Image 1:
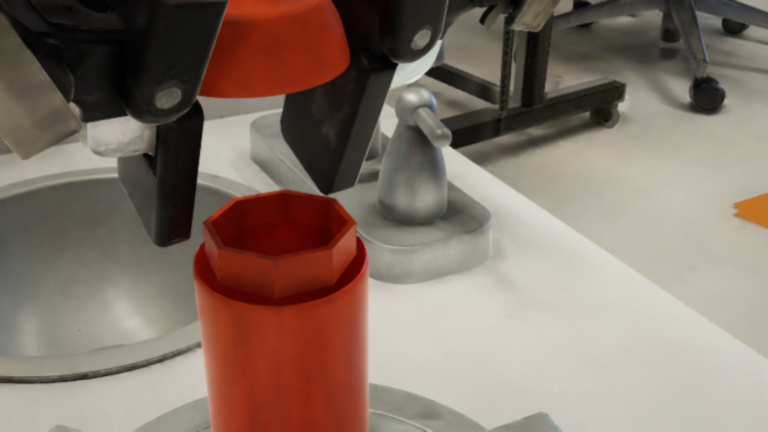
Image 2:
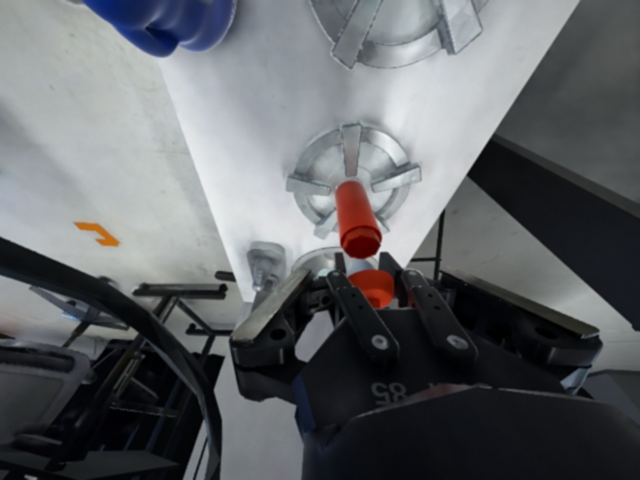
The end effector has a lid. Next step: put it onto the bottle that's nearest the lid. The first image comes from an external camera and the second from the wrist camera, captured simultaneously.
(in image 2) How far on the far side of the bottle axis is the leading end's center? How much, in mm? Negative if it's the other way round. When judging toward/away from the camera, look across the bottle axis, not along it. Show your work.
Image 2: leading end at [367, 284], bottle at [362, 247]
Image 1: leading end at [252, 64], bottle at [279, 222]
Let g be the gap along the axis, d the offset away from image 2's camera, and s the offset to the right in image 2
s ≈ -0.1 mm
In image 2 it looks 26.1 mm out along the axis: 0.73 g + 0.68 d = 26.1
In image 1 it looks -3.4 mm across the axis (right is positive): -0.65 d - 0.76 s = -3.4
Solving: g = 30.8 mm, d = 5.3 mm
Final answer: 5.3
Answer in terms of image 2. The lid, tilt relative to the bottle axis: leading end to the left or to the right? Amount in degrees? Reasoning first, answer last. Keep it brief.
Leading end at [367, 284]
10 mm back along its center line: [369, 297]
If it were straight, that would be at [369, 297]
The difference has a component of 0.4 px to the right
At about 1.52 px/mm, that's 0.4 / 1.52 = 0.3 mm
Its rear end leans asin(0.3 / 10) = 2° that way, so its leading end points to the left
Final answer: Left, 2 degrees
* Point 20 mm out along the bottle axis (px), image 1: [274, 125]
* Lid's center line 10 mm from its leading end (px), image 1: [248, 9]
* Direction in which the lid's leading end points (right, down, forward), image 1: [0.01, 0.88, 0.48]
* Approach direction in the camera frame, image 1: [-0.01, 0.89, 0.46]
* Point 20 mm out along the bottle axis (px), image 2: [365, 267]
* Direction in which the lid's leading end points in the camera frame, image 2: [0.02, -0.70, 0.72]
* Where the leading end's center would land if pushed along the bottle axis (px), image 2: [362, 252]
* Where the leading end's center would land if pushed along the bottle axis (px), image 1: [261, 213]
